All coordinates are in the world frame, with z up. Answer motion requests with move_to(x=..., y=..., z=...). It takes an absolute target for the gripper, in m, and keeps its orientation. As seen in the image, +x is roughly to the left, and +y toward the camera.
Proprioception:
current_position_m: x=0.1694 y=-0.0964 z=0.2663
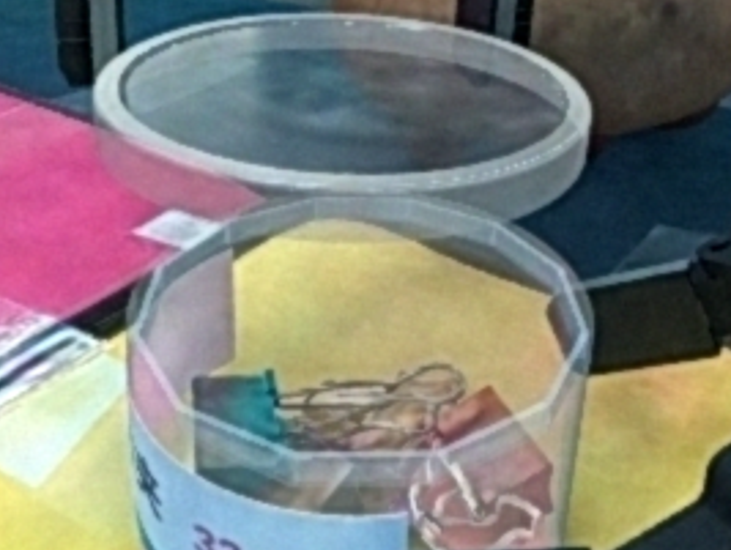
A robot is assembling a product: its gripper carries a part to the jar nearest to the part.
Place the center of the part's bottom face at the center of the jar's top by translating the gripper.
move_to(x=0.1653, y=-0.0810, z=0.2332)
